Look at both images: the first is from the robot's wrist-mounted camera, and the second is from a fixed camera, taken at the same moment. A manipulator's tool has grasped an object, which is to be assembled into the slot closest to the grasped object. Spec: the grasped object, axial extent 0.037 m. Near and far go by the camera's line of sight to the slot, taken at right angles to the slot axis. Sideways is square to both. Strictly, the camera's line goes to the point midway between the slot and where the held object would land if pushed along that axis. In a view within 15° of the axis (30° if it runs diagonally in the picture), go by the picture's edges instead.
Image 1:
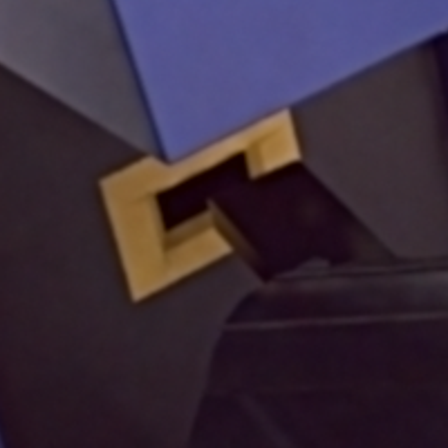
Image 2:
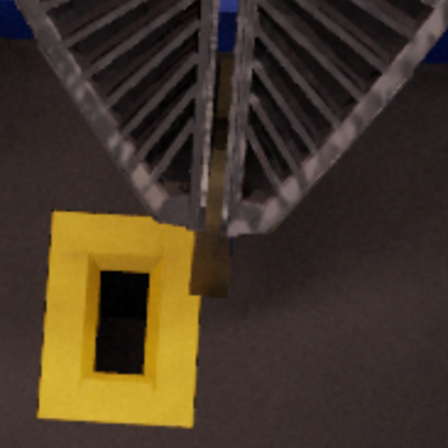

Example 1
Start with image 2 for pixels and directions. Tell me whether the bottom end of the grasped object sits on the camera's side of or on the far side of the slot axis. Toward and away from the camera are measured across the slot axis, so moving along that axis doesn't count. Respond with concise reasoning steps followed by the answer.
Image 2: leading end at [212, 251], slot at [122, 317]
Image 1: leading end at [256, 193], slot at [210, 195]
Let g be the gap along the axis, d the offset away from image 2's camera, and s the offset to the right in image 2
s ≈ 9.9 mm
In image 2 it looks 7.6 mm out along the axis: 0.38 g + 0.93 d - 0.02 s = 7.6
In image 1 it looks 3.8 mm out along the axis: 0.61 g - 0.36 d - 0.71 s = 3.8
Solving: g = 18.3 mm, d = 0.9 mm
Answer: Far side

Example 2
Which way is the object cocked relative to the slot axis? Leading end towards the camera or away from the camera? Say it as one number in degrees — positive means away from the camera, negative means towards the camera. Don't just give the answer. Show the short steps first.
If it were straight, the object would be seen about 23° from end-on
It's seen about 27° from end-on
Its tail end leans 27 - 23 = 4° away from the camera, so its leading end points towards the camera
Answer: -4

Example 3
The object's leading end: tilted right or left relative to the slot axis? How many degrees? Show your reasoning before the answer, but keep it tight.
Leading end at [212, 251]
30 mm back along its center line: [222, 122]
If it were straight, that would be at [219, 139]
The difference has a component of 2.6 px right
At about 9.42 px/mm, that's 2.6 / 9.42 = 0.3 mm
Its tail end leans asin(0.3 / 30) = 1° that way, so its leading end points left
Answer: 1 degree left

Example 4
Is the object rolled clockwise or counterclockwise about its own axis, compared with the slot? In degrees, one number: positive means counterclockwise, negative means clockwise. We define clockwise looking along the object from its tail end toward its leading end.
-1
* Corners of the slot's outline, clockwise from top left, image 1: [151, 195], [255, 144], [267, 196], [165, 248]
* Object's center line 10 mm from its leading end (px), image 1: [295, 234]
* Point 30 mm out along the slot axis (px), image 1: [337, 308]
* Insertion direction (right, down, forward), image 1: [-0.51, -0.23, 0.83]
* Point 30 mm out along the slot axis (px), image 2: [124, 213]
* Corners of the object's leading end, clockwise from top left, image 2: [196, 204], [235, 207], [227, 298], [188, 295]
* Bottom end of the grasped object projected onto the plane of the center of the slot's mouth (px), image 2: [207, 312]
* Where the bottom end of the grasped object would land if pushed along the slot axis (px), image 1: [184, 132]
